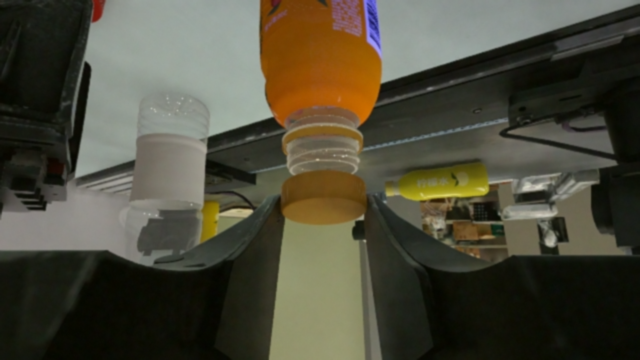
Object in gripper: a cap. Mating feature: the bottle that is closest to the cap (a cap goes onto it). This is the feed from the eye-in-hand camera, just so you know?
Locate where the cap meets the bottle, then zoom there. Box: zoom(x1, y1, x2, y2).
zoom(230, 100, 380, 250)
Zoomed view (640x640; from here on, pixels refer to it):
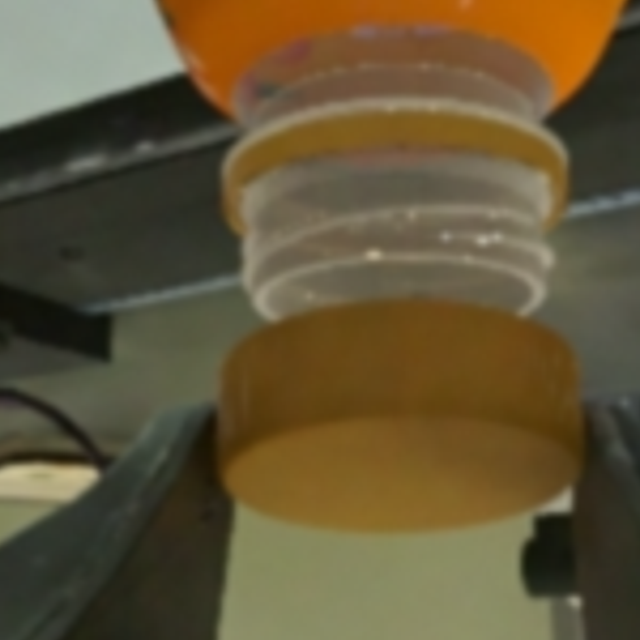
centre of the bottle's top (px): (398, 302)
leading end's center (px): (398, 380)
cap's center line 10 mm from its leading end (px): (400, 466)
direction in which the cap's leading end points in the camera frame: [-0.02, -0.90, 0.43]
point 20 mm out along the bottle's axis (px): (402, 477)
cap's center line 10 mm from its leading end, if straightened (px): (400, 470)

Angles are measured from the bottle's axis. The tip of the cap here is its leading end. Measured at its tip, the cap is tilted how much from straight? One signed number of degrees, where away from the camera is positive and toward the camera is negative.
+11°

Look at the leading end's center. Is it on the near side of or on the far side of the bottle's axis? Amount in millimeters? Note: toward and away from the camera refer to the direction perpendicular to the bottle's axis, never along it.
near side, 2.2 mm
